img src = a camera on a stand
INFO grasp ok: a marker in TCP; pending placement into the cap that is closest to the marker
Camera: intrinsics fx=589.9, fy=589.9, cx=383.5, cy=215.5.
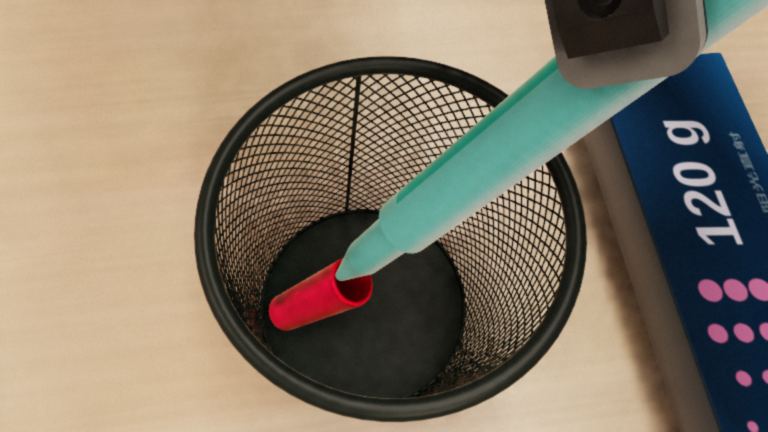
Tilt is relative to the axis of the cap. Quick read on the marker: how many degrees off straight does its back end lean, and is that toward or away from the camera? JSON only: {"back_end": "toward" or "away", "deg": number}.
{"back_end": "toward", "deg": 2}
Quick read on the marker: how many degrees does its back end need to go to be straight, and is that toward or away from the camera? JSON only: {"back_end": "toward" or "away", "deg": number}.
{"back_end": "away", "deg": 2}
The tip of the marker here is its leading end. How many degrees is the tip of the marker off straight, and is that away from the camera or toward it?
2°, away from the camera
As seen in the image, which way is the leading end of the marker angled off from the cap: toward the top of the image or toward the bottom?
bottom
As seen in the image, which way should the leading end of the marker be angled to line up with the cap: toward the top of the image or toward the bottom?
top
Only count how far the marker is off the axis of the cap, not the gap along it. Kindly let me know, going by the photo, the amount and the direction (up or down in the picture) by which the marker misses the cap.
Up, 3.1 mm
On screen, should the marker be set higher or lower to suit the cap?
lower
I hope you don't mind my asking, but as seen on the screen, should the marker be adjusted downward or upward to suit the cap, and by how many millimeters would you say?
Downward, 3.1 mm
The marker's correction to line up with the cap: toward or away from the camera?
Away
